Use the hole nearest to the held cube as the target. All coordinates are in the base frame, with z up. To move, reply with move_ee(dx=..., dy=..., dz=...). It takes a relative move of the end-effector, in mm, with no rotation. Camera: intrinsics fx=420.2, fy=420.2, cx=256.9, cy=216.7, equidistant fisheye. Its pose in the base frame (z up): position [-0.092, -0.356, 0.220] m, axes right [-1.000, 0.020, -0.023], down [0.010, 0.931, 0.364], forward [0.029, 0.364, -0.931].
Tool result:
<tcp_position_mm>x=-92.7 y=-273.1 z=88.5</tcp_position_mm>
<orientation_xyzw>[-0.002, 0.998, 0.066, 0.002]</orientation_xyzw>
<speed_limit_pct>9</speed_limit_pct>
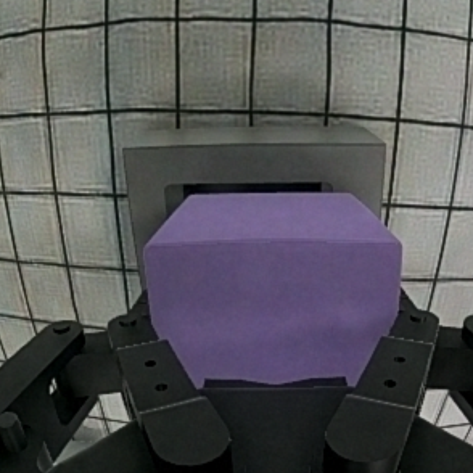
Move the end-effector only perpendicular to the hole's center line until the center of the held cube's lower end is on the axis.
move_ee(dx=9.8, dy=-3.1, dz=0.0)
